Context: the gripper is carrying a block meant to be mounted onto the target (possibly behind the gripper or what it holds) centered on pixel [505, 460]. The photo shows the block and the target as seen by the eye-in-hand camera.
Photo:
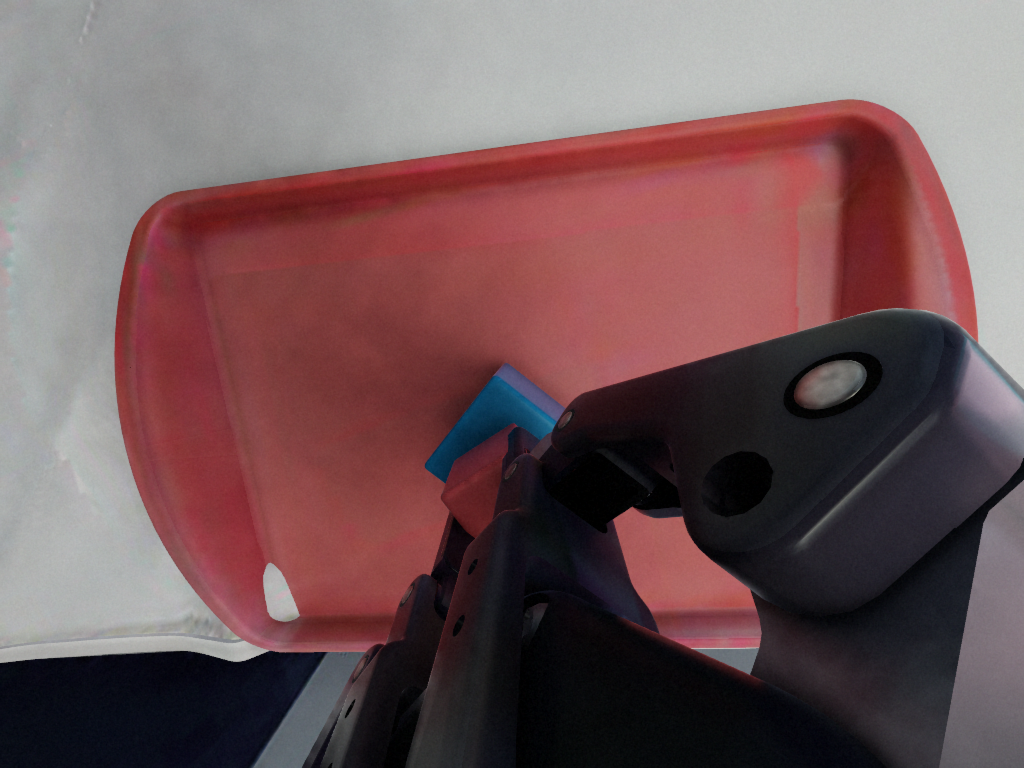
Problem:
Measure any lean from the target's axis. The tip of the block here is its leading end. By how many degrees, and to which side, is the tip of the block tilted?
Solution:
5° to the left
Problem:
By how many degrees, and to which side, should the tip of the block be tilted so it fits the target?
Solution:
5° to the right
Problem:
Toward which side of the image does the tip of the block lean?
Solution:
Left
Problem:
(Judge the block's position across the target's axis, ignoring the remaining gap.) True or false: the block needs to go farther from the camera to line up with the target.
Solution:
False
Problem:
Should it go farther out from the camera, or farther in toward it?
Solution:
Farther in toward the camera, 2.8 mm.
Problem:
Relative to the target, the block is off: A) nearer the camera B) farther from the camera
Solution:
B
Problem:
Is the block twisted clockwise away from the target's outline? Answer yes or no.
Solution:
Yes
